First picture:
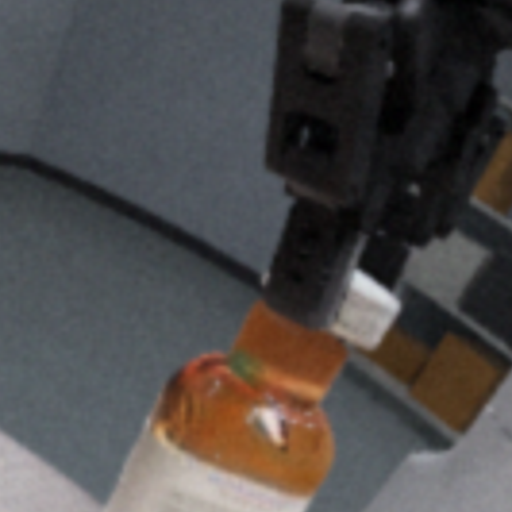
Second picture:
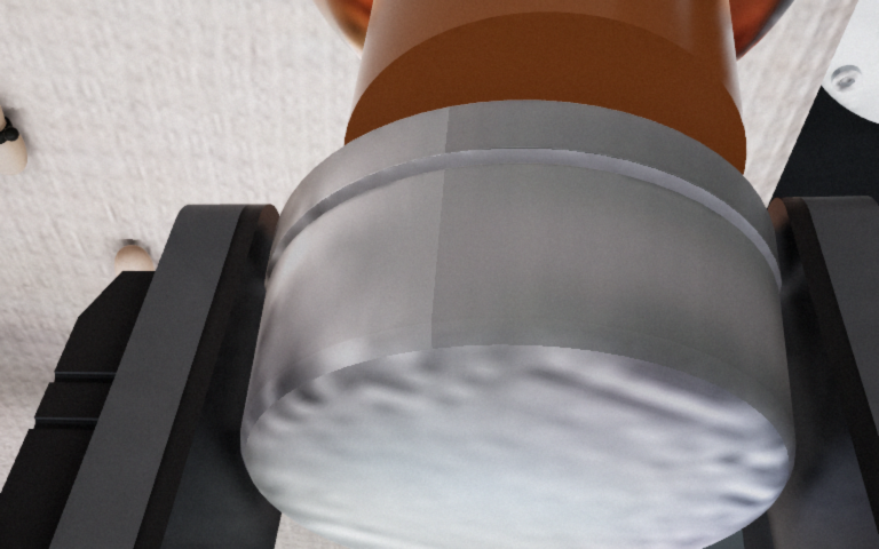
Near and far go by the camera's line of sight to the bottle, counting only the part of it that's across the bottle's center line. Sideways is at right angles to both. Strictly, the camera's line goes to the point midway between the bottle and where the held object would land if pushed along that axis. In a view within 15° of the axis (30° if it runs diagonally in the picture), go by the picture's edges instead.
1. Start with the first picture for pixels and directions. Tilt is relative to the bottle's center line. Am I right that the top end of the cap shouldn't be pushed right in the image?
Yes

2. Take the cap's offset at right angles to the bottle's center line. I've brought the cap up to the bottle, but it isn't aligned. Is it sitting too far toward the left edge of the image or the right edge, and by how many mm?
The right edge, 2.3 mm

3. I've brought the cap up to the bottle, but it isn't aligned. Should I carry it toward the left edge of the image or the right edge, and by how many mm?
The left edge, 2.3 mm

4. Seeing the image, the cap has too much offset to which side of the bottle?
The right

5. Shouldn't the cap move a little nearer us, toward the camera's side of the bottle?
No
